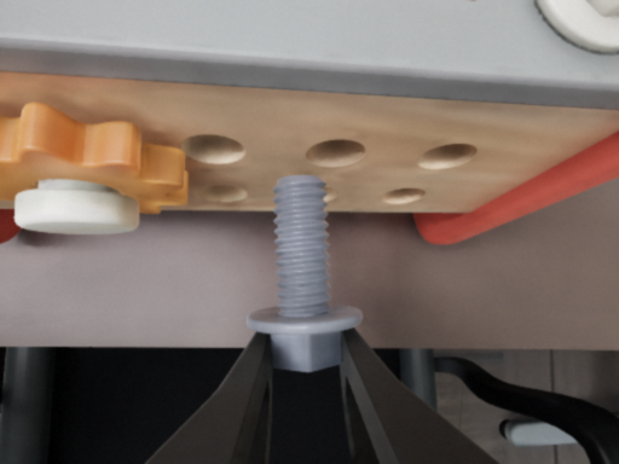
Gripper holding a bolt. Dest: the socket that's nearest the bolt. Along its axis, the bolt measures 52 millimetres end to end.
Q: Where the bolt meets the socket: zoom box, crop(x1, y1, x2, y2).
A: crop(150, 130, 440, 420)
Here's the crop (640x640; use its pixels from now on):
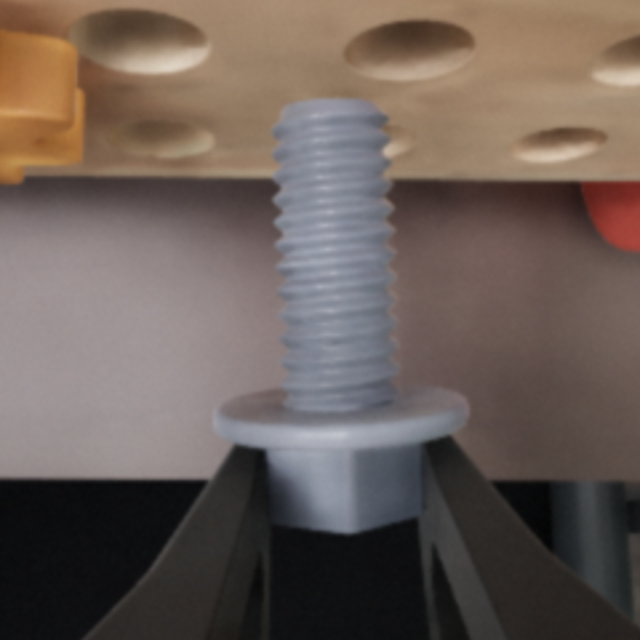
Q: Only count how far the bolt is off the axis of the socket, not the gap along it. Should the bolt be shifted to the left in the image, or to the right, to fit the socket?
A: It should be shifted to the right.
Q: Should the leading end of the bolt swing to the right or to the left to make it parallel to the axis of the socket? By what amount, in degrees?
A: 1° left
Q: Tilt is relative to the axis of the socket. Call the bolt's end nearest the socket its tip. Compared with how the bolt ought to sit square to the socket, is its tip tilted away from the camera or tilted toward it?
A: Toward it
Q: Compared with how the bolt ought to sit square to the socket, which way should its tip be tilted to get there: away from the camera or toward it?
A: Away from the camera
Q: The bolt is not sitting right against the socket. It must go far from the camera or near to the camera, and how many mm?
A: Near to the camera, by 1.2 mm.
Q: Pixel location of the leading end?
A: (333, 107)
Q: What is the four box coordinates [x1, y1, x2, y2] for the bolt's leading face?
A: [279, 96, 387, 118]
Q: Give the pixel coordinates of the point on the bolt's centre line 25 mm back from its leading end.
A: (340, 296)
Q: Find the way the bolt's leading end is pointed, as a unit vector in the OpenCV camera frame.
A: [-0.04, -1.00, 0.05]
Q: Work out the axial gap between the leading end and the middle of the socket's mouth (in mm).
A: 6.9
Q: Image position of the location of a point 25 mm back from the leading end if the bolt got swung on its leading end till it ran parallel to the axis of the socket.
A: (340, 294)
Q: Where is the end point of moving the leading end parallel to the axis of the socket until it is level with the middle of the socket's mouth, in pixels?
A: (332, 60)
